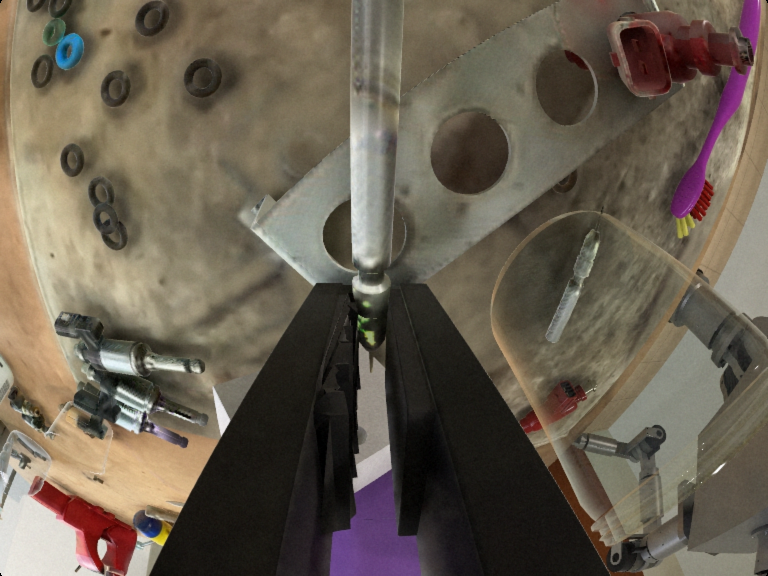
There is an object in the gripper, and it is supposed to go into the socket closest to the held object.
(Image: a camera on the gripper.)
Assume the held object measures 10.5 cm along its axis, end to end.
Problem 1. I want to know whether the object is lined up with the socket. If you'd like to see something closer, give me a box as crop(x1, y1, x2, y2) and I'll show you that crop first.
crop(280, 250, 510, 480)
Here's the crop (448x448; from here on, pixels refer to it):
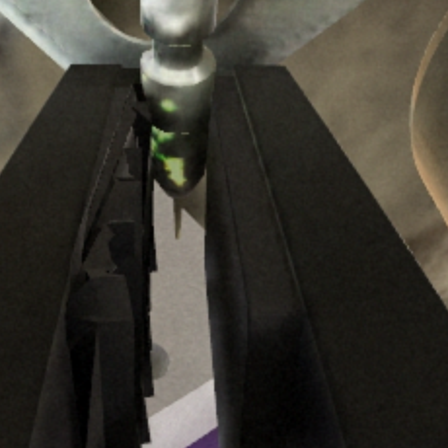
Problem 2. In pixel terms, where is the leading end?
(177, 240)
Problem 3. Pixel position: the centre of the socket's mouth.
(147, 360)
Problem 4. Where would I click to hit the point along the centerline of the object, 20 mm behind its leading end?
(178, 143)
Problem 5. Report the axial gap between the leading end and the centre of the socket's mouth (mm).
31.6
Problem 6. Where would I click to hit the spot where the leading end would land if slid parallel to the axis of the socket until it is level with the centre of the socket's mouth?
(135, 358)
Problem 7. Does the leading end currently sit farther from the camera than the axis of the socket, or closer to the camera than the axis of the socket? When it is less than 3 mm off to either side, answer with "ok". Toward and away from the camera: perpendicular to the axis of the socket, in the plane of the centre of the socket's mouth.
ok
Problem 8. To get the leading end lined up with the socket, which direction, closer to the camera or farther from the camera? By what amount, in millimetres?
0.5 mm farther
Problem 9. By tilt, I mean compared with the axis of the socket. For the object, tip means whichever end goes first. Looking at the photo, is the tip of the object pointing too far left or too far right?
It's pointing too far right.
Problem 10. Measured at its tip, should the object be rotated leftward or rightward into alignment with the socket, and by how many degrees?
Leftward, 10.5°
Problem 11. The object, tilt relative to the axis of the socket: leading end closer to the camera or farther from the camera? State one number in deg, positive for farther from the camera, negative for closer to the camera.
+12.1
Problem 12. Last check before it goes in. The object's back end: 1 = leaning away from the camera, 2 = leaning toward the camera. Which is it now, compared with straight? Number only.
2
